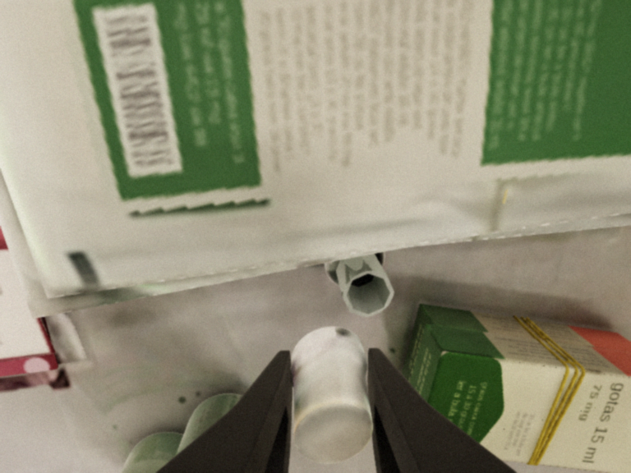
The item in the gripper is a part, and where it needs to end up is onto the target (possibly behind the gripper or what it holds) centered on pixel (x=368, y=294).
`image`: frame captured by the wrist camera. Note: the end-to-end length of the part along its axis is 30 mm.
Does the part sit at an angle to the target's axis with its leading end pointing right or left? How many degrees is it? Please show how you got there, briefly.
Leading end at x=327, y=356
20 mm back along its center line: x=330, y=405
If it were straight, that would be at x=331, y=401
The difference has a component of 1.7 px left
At about 4.03 px/mm, that's 1.7 / 4.03 = 0.4 mm
Its tail end leans asin(0.4 / 20) = 1° that way, so its leading end points right
=> right, 1°

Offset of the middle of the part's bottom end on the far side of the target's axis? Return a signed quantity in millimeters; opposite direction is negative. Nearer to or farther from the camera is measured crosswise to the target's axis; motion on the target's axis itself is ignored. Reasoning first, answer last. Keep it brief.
Leading end at x=327, y=356, target at x=368, y=294
Gap along the axis ≈ 18.5 mm
Pushed straight on, it lands at x=324, y=325
Its miss has a component of 21.5 px away from the camera
Scale that way ≈ 2.7 px/mm
Offset = 21.5 / 2.7 = 8.0 mm
=> 8.0

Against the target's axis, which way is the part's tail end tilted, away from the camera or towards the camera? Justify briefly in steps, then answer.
Leading end at x=327, y=356
20 mm back along its center line: x=330, y=405
If it were straight, that would be at x=331, y=401
The difference has a component of 3.2 px away from the camera
At about 3.43 px/mm, that's 3.2 / 3.43 = 0.9 mm
Its tail end leans asin(0.9 / 20) = 3° that way, so its leading end points towards the camera
=> away
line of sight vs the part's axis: 35°
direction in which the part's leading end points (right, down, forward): [-0.02, -0.32, 0.95]
